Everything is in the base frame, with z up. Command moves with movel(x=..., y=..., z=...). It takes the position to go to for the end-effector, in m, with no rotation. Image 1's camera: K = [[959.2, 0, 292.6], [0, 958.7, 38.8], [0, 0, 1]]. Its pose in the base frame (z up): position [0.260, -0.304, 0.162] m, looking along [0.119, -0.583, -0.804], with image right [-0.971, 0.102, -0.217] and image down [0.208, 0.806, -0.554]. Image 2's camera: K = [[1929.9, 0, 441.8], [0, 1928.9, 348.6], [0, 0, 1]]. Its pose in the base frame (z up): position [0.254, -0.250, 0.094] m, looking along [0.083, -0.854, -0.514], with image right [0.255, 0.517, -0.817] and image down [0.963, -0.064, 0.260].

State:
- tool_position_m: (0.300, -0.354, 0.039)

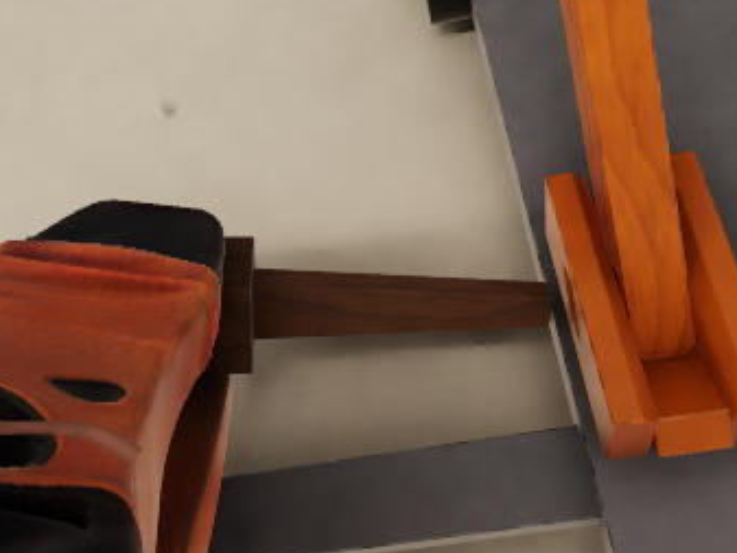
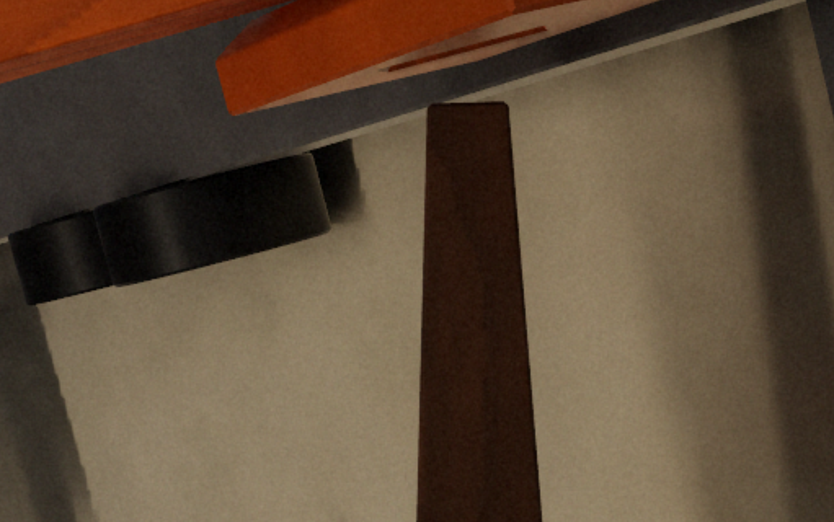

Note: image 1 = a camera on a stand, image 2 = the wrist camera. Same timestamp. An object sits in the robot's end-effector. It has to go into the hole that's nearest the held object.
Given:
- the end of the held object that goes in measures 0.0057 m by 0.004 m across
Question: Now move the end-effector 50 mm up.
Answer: movel(x=0.300, y=-0.354, z=0.089)
